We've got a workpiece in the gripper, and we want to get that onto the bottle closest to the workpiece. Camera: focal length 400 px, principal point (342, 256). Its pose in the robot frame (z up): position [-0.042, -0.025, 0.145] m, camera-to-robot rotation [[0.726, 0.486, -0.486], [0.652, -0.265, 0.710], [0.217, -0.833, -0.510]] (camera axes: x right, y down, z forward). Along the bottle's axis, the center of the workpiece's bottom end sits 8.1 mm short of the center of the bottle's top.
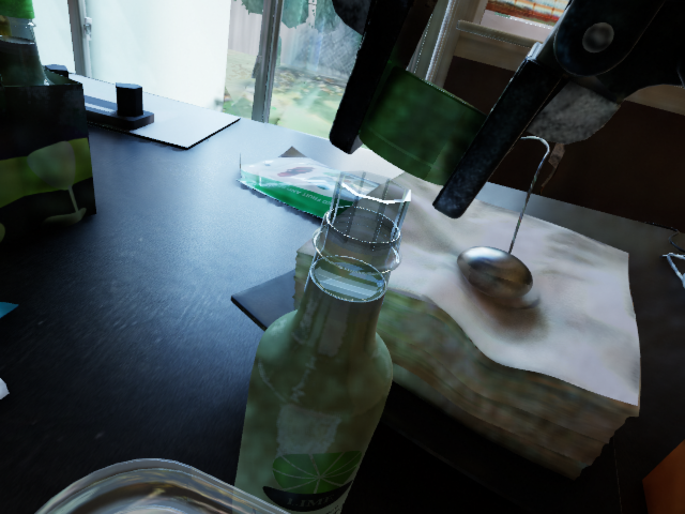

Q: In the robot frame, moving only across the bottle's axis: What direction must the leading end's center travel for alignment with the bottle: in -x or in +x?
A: -x
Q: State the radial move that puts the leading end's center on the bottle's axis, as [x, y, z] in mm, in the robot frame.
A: [-3.6, -4.2, 0.0]
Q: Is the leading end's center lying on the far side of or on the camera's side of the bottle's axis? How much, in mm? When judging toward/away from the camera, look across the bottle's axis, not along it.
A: 1.8 mm to the far side
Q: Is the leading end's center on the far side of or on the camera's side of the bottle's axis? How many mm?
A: 1.8 mm to the far side
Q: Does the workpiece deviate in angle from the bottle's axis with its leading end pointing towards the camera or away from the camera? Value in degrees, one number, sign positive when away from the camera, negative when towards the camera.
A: -5
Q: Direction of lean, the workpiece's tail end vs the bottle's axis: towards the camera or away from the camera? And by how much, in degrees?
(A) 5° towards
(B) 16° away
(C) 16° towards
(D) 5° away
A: D
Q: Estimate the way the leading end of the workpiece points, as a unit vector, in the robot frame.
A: [-0.14, -0.18, -0.97]
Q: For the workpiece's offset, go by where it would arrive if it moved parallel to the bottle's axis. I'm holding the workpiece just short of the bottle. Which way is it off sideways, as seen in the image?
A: Right.
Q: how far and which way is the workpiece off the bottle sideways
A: 5.2 mm right
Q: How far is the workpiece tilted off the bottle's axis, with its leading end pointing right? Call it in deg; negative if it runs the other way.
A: -12
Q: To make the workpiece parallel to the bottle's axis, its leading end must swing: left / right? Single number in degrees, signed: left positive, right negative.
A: -12
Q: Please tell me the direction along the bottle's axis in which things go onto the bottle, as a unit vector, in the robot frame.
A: [0.00, 0.00, -1.00]
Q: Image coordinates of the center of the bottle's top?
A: (374, 185)
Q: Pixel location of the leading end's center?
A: (403, 159)
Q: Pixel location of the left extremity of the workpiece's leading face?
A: (358, 134)
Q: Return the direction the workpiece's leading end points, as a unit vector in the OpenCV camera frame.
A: [-0.43, 0.79, 0.44]
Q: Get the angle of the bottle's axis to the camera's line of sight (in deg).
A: 70
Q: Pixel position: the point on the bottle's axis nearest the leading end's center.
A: (383, 155)
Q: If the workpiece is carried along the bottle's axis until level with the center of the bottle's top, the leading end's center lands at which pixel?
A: (394, 189)
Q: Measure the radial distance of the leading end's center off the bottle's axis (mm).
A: 5.5
